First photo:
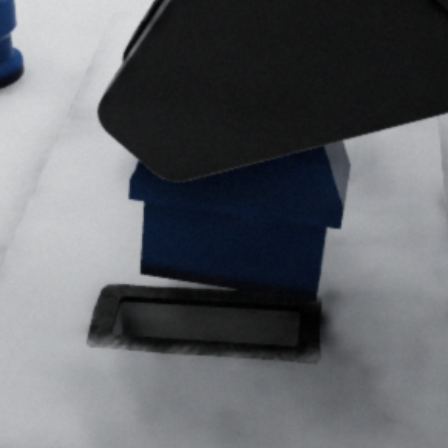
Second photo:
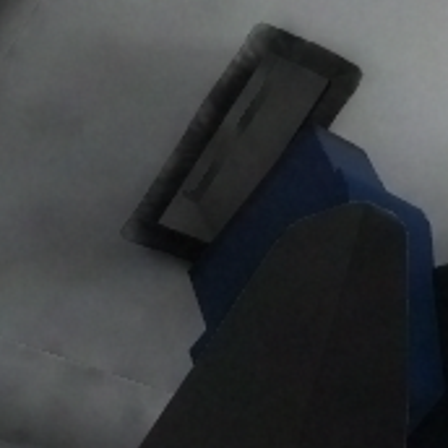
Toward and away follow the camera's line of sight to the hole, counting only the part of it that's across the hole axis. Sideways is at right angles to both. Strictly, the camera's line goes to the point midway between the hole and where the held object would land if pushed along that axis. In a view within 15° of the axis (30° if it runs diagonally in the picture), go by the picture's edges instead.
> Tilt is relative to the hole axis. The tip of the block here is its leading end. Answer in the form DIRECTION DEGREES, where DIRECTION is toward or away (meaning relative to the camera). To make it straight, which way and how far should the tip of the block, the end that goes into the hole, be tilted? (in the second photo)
away 2.4
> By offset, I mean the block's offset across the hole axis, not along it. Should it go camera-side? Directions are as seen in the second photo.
Yes.
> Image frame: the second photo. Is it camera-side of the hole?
No.
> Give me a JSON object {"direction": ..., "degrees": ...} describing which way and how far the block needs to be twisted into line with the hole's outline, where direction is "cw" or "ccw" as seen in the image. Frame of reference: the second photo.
{"direction": "ccw", "degrees": 3.2}
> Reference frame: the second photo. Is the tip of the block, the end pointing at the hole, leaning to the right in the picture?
Yes
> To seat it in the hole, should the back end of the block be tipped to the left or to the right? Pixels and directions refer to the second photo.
right
